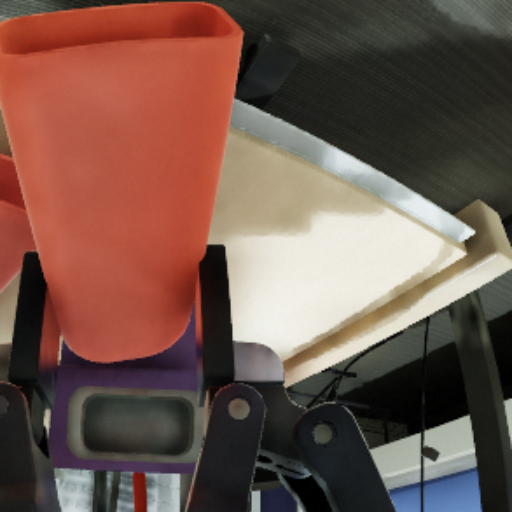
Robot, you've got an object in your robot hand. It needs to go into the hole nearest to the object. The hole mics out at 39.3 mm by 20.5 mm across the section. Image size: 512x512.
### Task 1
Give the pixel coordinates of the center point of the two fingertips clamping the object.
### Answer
(126, 264)
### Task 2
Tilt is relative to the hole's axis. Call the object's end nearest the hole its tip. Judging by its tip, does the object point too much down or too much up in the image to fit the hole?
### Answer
down
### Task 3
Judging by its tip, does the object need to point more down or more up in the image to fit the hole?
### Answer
up
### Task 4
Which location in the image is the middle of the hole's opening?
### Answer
(137, 424)
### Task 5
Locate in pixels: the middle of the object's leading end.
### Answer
(124, 341)
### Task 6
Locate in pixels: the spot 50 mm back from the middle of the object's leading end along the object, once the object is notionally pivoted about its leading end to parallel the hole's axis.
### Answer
(125, 298)
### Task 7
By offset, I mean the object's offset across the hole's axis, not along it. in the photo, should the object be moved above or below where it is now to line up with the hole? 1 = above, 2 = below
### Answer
2
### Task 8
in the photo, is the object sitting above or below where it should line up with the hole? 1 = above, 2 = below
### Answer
1
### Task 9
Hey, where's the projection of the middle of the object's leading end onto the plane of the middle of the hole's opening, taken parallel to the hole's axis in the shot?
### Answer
(123, 351)
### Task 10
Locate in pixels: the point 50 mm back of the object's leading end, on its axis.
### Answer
(120, 228)
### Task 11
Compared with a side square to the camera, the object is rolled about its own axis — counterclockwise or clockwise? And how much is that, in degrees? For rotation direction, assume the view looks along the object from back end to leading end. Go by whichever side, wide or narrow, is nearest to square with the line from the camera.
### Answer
counterclockwise, 8°
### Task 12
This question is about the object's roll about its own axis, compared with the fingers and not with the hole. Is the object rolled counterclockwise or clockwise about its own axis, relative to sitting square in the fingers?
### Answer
counterclockwise
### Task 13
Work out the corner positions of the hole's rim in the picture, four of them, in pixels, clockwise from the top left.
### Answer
(82, 392), (195, 397), (193, 456), (79, 451)
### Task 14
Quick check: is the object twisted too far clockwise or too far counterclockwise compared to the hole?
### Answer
counterclockwise
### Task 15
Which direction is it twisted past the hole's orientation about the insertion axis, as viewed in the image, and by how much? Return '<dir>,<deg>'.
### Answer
counterclockwise,12
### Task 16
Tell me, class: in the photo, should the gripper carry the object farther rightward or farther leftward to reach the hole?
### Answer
It should carry it farther rightward.
